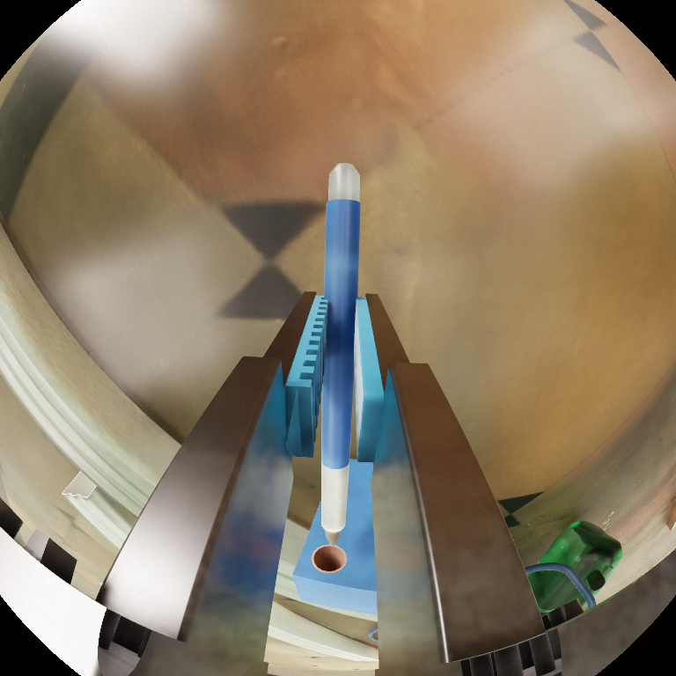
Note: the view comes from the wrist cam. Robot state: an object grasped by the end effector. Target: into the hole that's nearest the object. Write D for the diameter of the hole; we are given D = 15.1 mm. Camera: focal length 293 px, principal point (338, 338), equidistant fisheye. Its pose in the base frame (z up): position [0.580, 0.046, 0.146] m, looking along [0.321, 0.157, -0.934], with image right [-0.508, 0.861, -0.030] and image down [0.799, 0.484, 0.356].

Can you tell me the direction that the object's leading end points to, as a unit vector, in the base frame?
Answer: [0.87, 0.48, 0.14]
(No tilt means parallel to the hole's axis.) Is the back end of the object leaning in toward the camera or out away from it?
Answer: away
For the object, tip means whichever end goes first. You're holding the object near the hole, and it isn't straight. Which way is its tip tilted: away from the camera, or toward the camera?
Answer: toward
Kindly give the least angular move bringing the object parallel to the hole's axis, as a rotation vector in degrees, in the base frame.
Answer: [-4, 7, 2]
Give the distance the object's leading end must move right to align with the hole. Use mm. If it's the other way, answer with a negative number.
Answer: -1.9
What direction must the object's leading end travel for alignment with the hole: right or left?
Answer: left
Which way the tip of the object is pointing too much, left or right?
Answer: It points too much to the left.
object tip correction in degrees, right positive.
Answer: 3
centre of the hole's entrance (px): (329, 558)
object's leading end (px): (332, 545)
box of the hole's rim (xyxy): [313, 545, 344, 571]
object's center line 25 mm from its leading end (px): (333, 511)
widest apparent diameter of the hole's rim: 32 px
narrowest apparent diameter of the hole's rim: 25 px
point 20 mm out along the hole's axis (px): (327, 539)
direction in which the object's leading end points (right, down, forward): [-0.03, 0.97, 0.22]
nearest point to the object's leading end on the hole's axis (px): (328, 546)
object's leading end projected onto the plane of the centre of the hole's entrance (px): (333, 558)
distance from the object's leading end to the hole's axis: 1.9 mm
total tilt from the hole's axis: 8°
